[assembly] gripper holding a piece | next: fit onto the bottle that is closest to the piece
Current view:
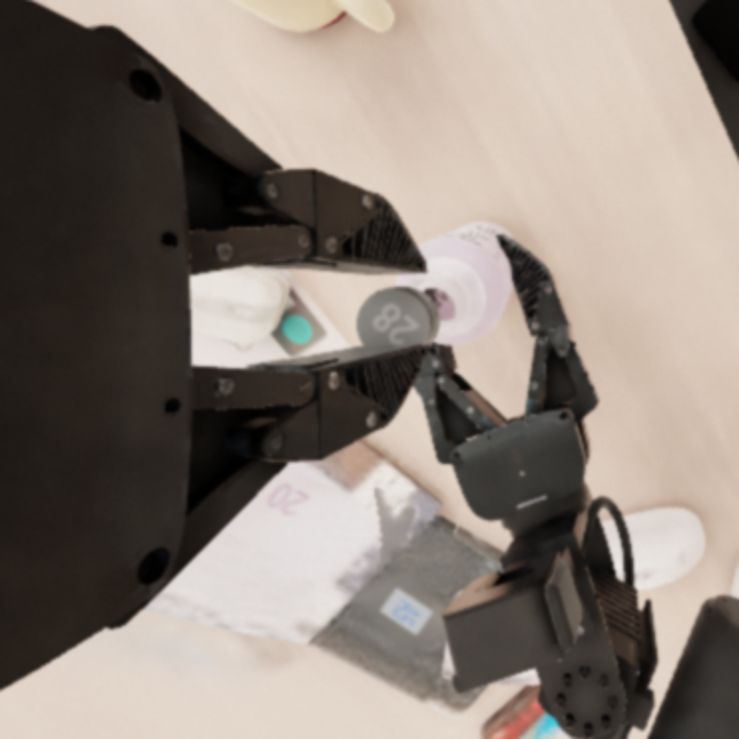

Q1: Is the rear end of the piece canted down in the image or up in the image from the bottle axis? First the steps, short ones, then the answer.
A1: Leading end at (404, 322)
10 mm back along its center line: (398, 323)
If it were straight, that would be at (396, 328)
The difference has a component of 5.5 px up in the image
At about 2.34 px/mm, that's 5.5 / 2.34 = 2.4 mm
Its rear end leans asin(2.4 / 10) = 14° that way, so its leading end points down in the image
So: up
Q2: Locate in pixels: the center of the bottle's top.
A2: (433, 310)
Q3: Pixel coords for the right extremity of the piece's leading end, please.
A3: (440, 321)
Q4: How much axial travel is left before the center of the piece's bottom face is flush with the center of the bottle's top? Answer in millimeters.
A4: Unclear at this size: probably 19 to 43 mm. A closer look would help.
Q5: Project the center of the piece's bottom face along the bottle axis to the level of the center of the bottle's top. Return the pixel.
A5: (419, 308)
